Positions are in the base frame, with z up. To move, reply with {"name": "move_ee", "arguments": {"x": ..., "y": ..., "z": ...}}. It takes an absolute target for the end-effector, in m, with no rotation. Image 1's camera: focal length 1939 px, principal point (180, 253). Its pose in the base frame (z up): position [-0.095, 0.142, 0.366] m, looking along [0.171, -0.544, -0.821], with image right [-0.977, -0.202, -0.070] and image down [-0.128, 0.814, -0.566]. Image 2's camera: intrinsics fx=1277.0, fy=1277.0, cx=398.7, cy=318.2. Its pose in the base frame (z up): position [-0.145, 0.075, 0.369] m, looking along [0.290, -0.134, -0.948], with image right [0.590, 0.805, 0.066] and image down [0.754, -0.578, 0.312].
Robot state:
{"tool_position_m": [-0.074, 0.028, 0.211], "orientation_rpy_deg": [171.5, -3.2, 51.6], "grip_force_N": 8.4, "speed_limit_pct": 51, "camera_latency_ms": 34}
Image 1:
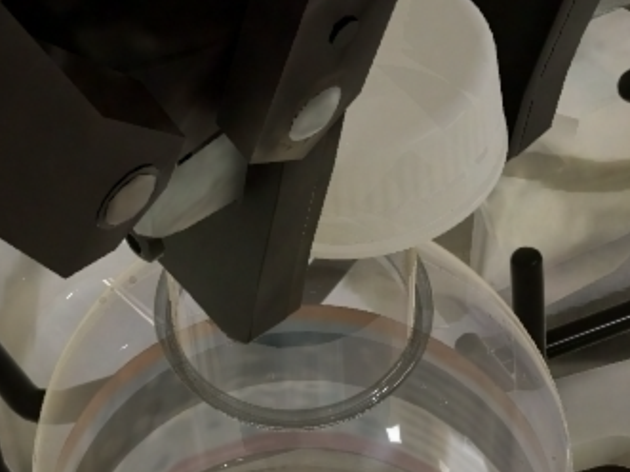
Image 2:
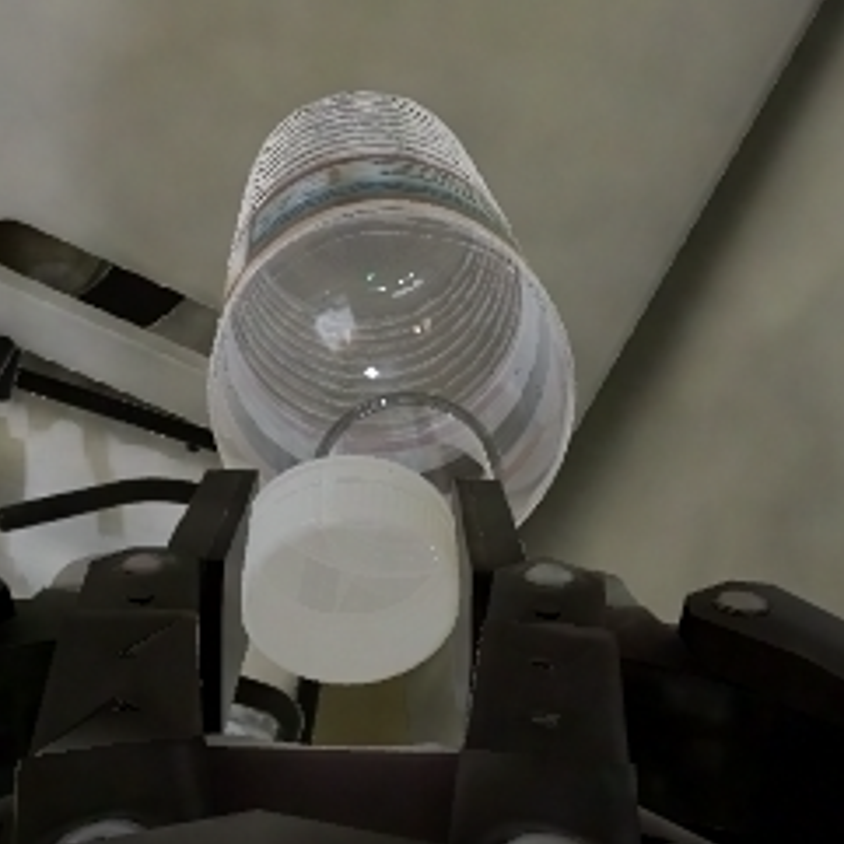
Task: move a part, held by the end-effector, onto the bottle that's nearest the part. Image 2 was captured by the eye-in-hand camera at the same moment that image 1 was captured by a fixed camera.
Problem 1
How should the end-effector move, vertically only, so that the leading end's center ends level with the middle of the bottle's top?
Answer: {"name": "move_ee", "arguments": {"x": -0.074, "y": 0.028, "z": 0.194}}
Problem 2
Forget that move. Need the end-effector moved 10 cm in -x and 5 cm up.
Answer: {"name": "move_ee", "arguments": {"x": -0.174, "y": 0.028, "z": 0.261}}
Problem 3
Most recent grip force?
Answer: 8.4 N
